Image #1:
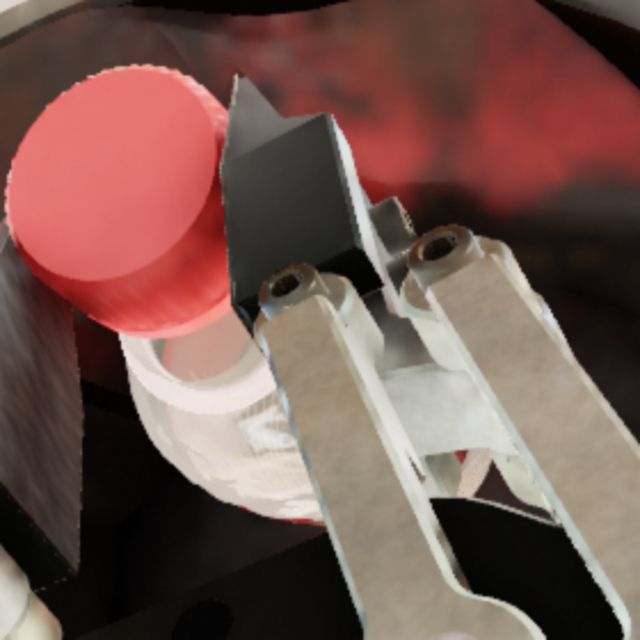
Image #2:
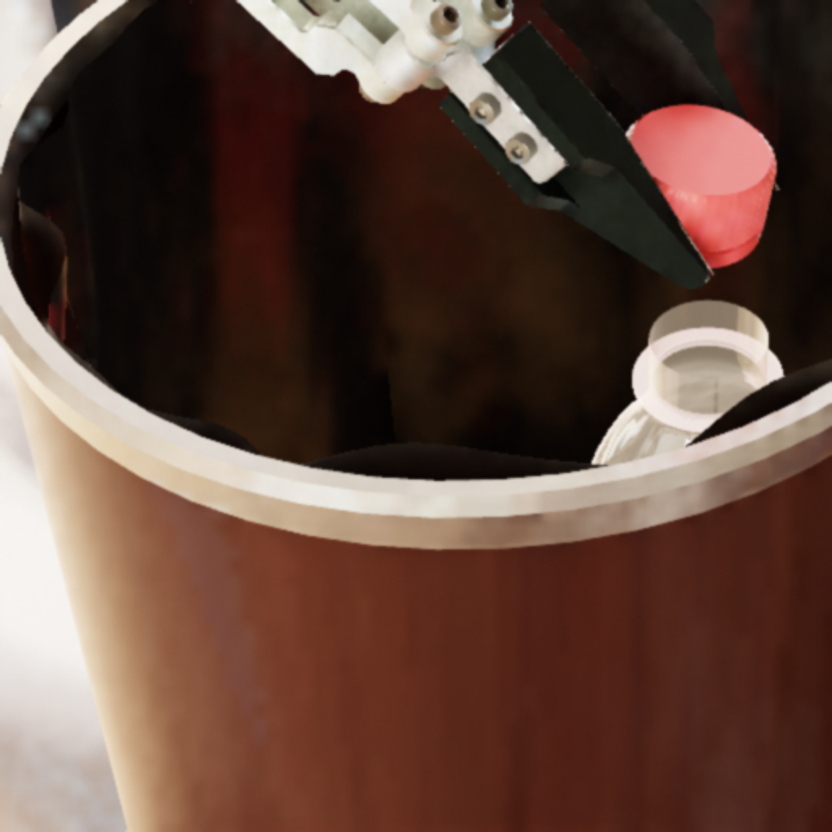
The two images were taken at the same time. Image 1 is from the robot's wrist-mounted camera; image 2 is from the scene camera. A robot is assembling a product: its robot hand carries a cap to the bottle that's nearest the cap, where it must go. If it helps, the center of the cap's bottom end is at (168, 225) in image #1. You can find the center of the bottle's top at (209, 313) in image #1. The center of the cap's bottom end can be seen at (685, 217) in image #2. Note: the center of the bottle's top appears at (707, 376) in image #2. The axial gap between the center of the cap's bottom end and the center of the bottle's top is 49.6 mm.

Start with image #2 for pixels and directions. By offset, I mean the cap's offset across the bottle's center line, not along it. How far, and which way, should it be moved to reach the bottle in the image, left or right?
5 mm right

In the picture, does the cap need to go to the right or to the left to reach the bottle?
It needs to go to the right.

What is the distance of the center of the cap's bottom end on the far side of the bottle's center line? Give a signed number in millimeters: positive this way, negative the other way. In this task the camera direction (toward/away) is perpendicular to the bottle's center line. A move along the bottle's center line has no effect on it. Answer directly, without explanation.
-8

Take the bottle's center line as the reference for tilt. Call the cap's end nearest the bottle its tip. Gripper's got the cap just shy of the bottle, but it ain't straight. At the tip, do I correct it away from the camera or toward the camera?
Toward

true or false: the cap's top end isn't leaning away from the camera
true

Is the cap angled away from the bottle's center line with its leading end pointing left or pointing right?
left

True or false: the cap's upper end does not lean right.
false
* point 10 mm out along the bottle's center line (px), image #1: (191, 302)
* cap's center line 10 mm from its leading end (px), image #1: (135, 195)
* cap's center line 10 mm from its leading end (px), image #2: (694, 178)
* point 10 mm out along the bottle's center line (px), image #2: (708, 341)
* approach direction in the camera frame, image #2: [0.07, 0.73, 0.68]
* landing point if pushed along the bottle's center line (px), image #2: (682, 400)
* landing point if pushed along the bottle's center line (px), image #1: (264, 298)

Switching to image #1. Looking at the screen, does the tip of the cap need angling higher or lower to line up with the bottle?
Higher
